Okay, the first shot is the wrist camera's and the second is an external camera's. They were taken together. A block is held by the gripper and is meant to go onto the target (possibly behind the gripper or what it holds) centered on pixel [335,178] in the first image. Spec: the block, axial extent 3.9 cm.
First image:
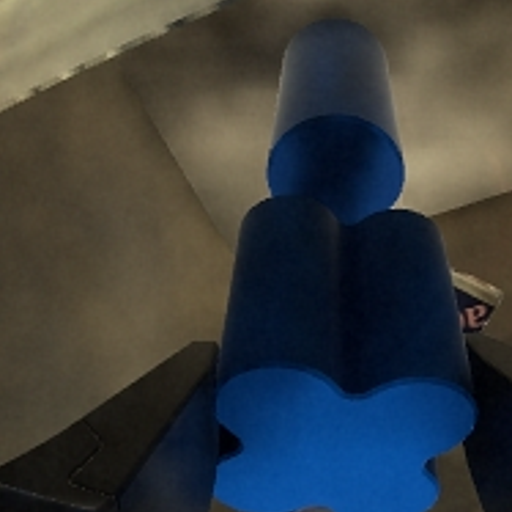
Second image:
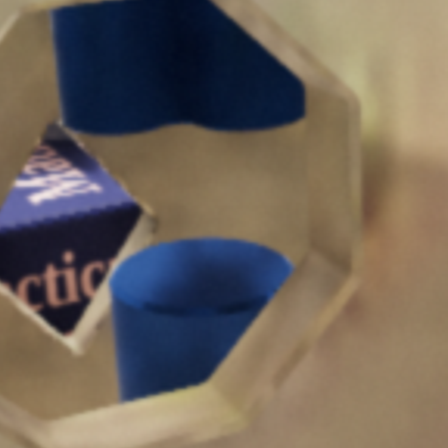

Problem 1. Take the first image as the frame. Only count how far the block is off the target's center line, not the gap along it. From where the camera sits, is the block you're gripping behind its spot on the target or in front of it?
Behind
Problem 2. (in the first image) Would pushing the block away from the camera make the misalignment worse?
Yes
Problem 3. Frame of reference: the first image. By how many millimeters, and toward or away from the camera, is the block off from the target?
6 mm away from the camera.
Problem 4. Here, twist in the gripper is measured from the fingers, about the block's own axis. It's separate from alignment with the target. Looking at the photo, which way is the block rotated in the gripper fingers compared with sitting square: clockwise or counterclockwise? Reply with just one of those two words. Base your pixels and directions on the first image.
clockwise
